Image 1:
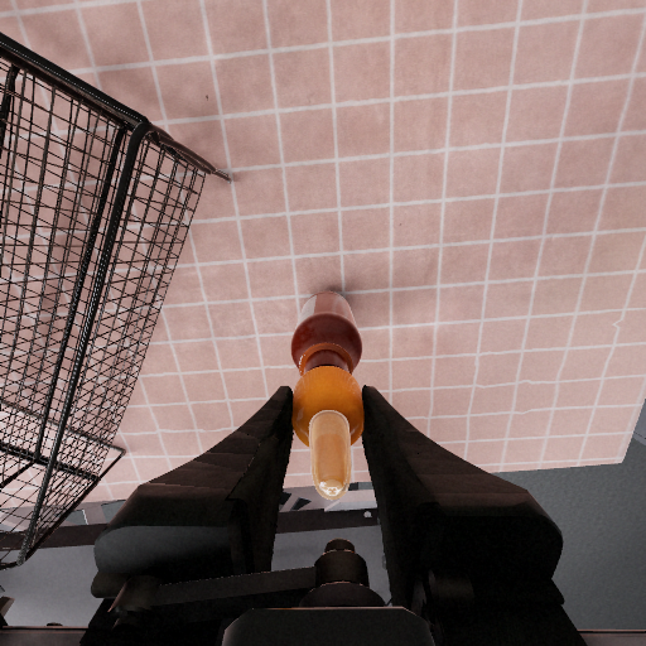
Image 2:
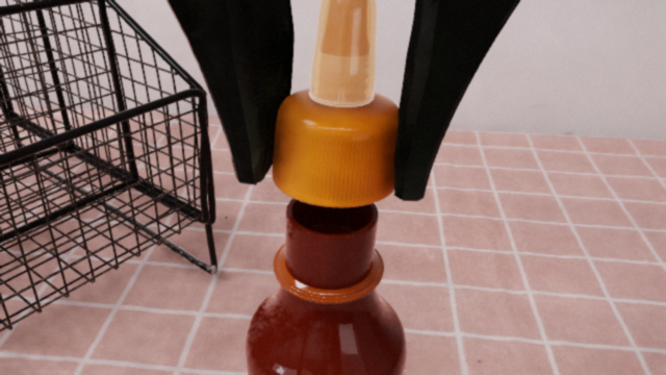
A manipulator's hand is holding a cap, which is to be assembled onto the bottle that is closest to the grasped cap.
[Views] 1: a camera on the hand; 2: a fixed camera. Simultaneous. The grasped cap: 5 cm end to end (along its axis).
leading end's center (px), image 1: (327, 396)
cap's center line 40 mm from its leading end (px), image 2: (344, 18)
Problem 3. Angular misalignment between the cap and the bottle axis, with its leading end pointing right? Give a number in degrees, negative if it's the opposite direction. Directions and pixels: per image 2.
-0.5
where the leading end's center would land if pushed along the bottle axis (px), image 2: (333, 210)
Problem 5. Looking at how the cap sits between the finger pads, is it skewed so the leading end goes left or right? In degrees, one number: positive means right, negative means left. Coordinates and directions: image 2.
-0.3
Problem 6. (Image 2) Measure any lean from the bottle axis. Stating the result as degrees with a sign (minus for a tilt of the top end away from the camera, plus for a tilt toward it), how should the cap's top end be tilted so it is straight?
+3.5°
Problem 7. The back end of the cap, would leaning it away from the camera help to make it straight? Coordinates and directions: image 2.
No
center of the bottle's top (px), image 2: (332, 210)
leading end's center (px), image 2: (334, 177)
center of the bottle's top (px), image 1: (326, 385)
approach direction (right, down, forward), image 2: [-0.04, 0.86, 0.52]
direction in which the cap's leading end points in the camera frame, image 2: [-0.05, 0.89, 0.46]
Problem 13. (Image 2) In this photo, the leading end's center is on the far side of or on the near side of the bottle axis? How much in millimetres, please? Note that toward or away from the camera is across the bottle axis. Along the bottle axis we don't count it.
0.0 mm
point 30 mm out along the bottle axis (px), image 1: (327, 426)
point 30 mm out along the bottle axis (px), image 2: (337, 105)
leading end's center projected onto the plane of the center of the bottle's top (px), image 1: (327, 385)
